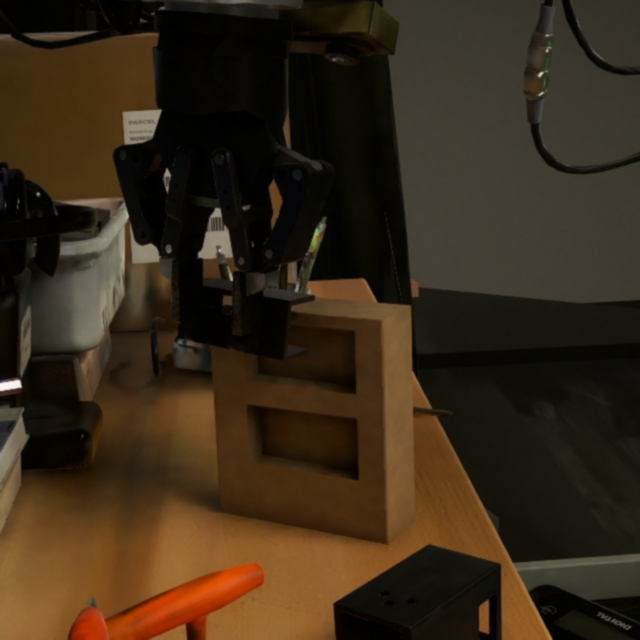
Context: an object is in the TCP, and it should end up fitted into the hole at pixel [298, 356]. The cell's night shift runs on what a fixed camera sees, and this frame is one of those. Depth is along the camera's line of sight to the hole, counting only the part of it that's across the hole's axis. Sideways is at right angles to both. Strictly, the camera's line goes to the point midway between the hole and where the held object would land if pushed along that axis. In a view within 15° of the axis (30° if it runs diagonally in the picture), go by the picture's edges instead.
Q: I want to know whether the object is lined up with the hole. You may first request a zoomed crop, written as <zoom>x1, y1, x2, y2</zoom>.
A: <zoom>110, 80, 460, 430</zoom>
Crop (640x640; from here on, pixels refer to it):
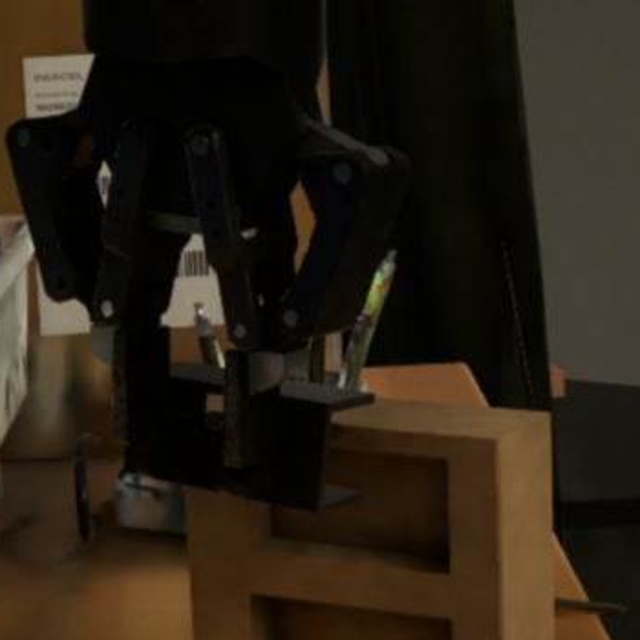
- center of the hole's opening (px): (344, 505)
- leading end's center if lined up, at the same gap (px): (337, 508)
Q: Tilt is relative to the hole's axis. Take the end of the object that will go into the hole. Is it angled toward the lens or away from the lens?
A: Away from the lens
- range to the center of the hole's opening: 75.0 cm
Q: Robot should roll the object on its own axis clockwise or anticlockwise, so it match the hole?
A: anticlockwise
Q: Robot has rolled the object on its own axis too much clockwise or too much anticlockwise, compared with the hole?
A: clockwise
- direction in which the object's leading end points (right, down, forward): [0.48, -0.10, 0.87]
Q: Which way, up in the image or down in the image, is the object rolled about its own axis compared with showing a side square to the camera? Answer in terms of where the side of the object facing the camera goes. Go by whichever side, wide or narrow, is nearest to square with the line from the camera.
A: down
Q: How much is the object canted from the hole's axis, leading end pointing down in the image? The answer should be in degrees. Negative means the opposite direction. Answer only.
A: 6
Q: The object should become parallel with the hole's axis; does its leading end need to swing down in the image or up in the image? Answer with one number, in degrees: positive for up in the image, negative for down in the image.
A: 6
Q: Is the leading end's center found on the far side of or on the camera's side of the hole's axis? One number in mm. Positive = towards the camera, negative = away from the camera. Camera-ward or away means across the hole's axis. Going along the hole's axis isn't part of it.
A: -10.8
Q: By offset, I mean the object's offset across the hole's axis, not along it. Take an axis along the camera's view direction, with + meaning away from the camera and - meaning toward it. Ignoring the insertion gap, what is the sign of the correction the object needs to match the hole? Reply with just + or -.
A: -
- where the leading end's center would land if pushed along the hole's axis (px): (279, 425)
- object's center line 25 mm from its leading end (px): (232, 436)
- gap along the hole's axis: 4.5 mm
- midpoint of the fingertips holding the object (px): (195, 453)
